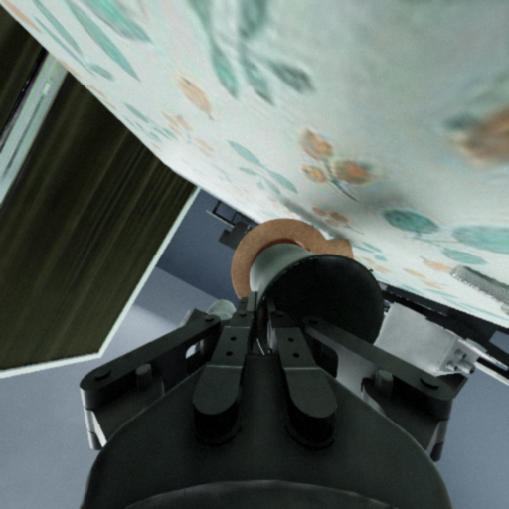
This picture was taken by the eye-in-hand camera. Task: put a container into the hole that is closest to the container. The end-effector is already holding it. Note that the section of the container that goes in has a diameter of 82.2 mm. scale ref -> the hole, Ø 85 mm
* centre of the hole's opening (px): [284, 271]
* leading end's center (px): [283, 277]
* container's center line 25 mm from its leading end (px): [290, 284]
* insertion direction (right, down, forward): [-0.06, -0.10, 0.99]
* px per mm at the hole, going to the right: 0.8
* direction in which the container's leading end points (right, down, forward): [-0.11, -0.18, 0.98]
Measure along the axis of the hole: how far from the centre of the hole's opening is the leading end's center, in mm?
Hard to tell at this size: roughly 10 to 34 mm. A closer look would help.
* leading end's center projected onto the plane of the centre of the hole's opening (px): [281, 274]
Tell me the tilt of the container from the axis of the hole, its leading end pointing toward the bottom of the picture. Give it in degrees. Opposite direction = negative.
-4
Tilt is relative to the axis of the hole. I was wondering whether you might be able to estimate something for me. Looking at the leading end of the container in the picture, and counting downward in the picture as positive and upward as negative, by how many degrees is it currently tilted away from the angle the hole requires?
-4°
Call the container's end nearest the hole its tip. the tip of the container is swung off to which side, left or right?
left
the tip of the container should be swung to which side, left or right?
right
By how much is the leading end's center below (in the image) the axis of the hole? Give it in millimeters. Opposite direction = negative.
3.9
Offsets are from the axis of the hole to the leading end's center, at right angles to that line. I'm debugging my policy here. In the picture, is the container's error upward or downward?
Downward
